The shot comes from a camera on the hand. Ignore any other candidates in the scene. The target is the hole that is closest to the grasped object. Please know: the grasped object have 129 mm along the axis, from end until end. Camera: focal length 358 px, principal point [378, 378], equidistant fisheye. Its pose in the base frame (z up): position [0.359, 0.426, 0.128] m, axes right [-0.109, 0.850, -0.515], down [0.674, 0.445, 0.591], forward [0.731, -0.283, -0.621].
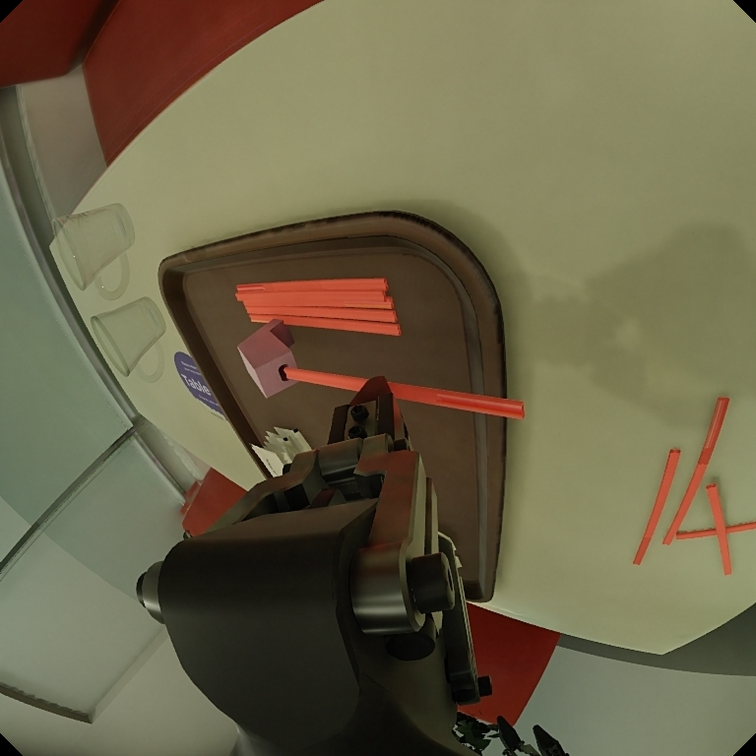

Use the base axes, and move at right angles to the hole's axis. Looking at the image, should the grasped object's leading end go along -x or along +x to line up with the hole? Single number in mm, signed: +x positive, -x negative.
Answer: 2

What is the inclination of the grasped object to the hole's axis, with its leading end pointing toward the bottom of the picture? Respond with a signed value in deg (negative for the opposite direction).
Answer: 12

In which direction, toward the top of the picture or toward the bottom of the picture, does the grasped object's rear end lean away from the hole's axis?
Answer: Up

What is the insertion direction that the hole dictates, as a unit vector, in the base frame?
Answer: [0.35, -0.85, -0.40]

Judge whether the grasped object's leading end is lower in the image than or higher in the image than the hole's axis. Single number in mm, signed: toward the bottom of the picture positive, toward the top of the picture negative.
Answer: -2

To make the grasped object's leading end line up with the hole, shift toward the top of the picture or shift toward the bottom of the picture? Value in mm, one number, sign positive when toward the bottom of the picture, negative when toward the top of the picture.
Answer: 2

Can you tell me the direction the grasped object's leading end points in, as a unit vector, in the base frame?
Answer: [0.50, -0.86, -0.09]
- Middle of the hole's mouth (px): [285, 372]
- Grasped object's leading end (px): [287, 372]
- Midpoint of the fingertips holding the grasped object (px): [378, 379]
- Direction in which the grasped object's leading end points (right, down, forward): [-0.74, -0.10, 0.66]
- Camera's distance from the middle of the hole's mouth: 20.5 cm
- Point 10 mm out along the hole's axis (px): [291, 379]
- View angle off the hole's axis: 30°
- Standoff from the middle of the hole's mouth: 6 mm
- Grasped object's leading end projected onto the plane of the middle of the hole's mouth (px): [283, 369]
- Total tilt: 20°
